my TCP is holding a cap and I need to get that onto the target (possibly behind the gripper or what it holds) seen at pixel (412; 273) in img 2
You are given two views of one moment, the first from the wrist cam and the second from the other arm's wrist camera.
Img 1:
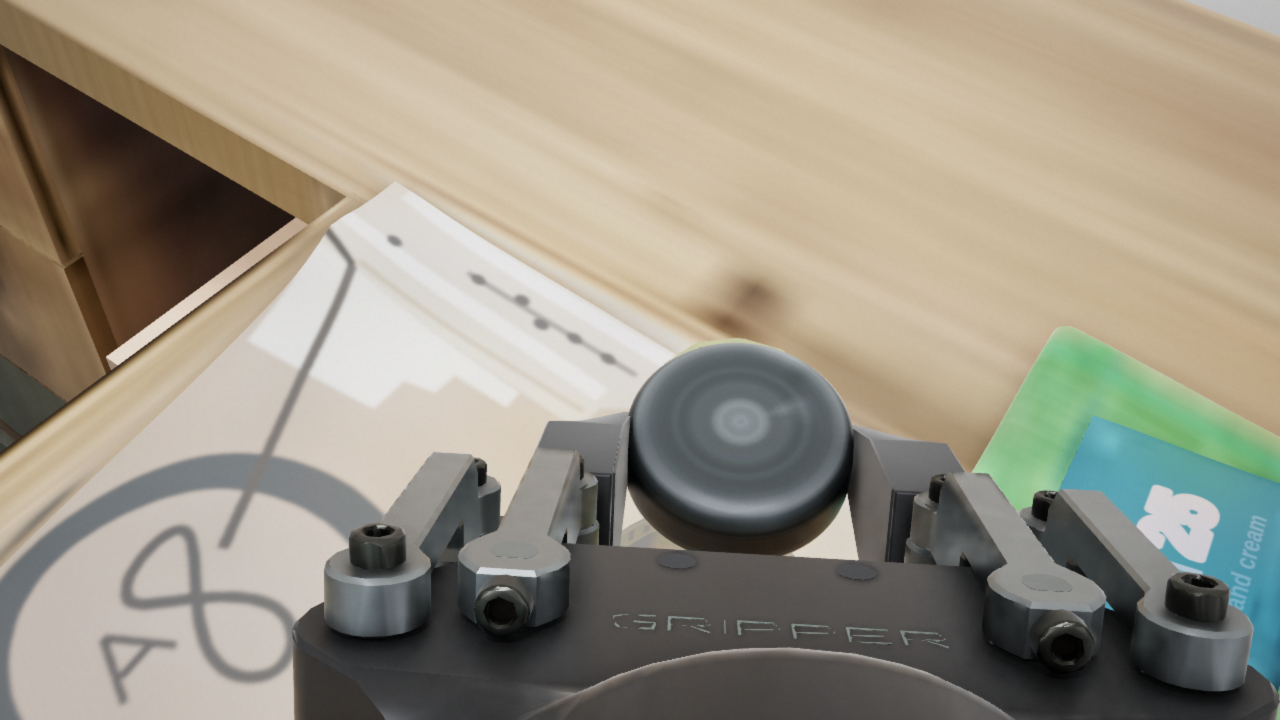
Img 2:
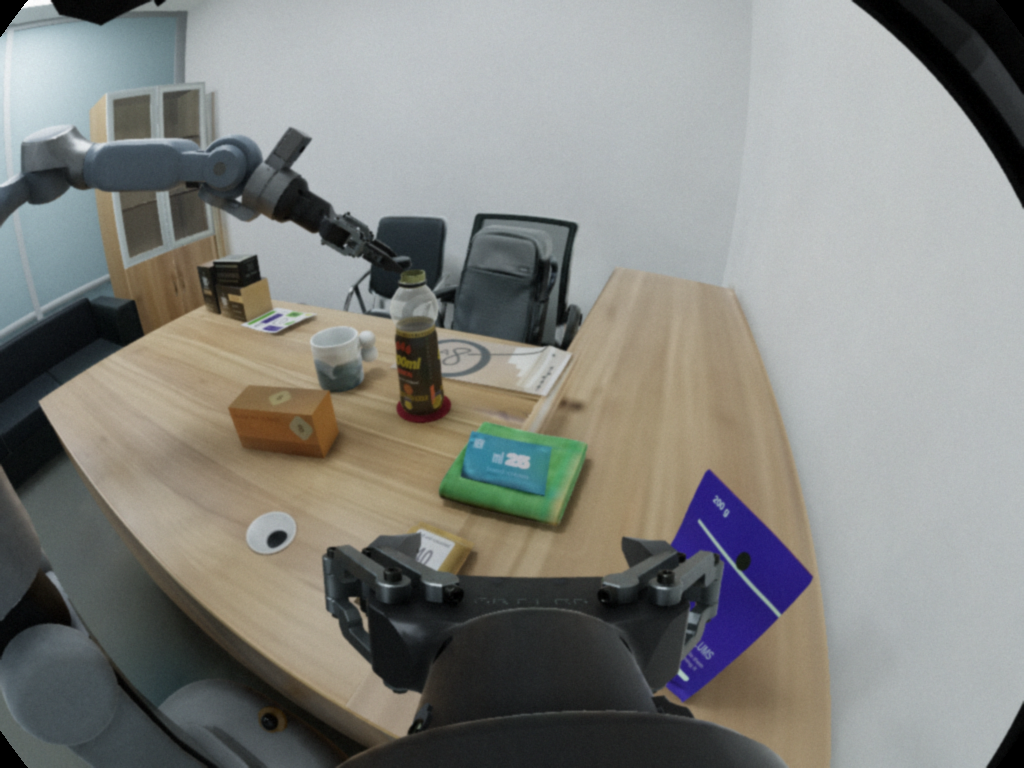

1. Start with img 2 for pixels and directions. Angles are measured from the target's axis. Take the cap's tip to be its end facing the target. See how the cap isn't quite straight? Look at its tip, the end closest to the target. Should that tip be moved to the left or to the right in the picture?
Left

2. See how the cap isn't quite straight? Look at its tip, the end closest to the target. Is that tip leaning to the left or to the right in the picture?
Right

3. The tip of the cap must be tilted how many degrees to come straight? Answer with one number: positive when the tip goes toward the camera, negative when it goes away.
-4°

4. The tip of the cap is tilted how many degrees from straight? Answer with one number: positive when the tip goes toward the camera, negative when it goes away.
+4°

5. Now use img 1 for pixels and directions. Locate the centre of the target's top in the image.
[739, 403]

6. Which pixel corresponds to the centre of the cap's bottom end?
[736, 465]

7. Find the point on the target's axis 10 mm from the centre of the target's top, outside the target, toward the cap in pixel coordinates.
[745, 371]

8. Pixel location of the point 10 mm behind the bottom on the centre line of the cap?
[739, 433]

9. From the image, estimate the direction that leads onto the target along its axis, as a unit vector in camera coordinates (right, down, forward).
[-0.06, 0.65, 0.75]

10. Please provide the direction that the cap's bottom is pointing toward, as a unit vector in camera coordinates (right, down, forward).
[0.00, 0.63, 0.78]

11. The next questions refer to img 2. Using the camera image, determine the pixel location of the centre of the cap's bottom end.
[397, 267]

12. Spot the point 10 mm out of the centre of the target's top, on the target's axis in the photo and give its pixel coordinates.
[412, 266]

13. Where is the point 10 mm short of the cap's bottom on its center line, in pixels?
[396, 261]

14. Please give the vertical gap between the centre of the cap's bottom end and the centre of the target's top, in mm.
8.9

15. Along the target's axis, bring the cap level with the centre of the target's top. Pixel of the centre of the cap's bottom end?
[397, 273]

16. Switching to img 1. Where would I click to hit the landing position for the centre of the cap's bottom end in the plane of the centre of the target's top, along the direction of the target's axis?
[730, 492]
